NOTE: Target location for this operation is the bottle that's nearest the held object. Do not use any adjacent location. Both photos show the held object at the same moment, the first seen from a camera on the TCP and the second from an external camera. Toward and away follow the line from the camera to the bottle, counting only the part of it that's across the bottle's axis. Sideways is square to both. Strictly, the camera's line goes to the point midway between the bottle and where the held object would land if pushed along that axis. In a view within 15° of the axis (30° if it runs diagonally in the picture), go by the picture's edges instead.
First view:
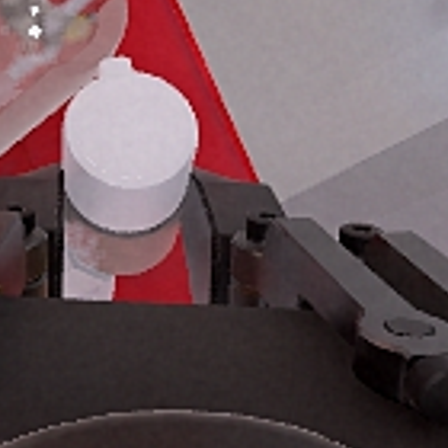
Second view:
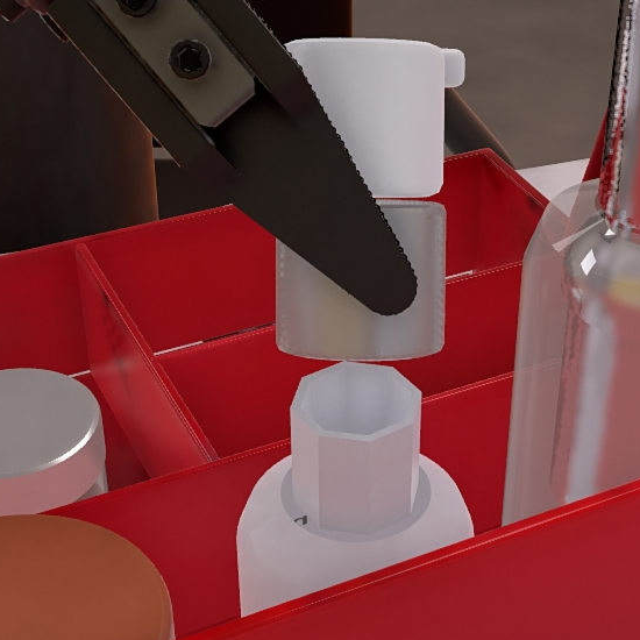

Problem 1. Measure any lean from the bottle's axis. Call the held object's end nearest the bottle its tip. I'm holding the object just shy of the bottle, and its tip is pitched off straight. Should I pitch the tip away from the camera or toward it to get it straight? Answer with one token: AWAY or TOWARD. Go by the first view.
TOWARD

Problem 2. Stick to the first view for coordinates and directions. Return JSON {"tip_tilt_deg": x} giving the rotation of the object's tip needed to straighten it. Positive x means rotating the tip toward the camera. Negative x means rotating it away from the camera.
{"tip_tilt_deg": 23}

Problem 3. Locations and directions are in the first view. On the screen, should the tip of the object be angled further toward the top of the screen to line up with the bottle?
Yes

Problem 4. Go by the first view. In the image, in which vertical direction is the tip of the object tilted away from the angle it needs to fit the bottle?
Down
